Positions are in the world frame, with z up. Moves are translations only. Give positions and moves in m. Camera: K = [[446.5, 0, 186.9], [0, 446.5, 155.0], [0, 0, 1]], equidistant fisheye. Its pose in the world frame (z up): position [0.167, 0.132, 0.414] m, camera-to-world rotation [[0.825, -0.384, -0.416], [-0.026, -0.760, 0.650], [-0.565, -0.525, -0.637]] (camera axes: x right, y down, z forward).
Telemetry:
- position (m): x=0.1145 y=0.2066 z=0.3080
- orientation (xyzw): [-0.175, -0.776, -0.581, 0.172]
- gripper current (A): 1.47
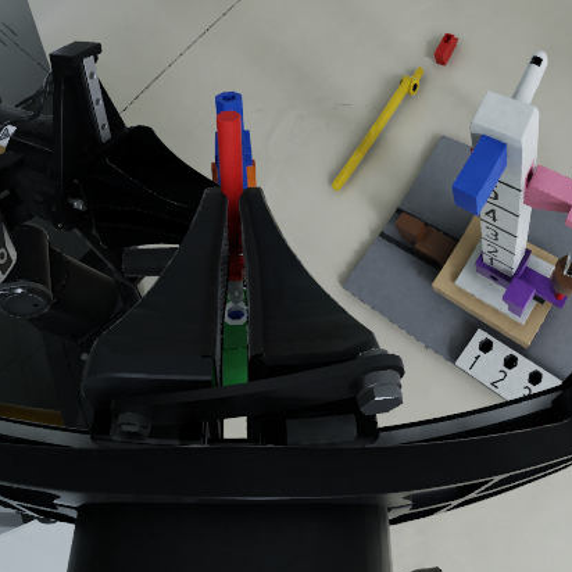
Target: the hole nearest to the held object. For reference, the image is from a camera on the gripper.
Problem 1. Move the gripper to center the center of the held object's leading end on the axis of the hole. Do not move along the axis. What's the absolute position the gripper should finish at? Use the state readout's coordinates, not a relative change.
x=0.1144 y=0.2051 z=0.3085
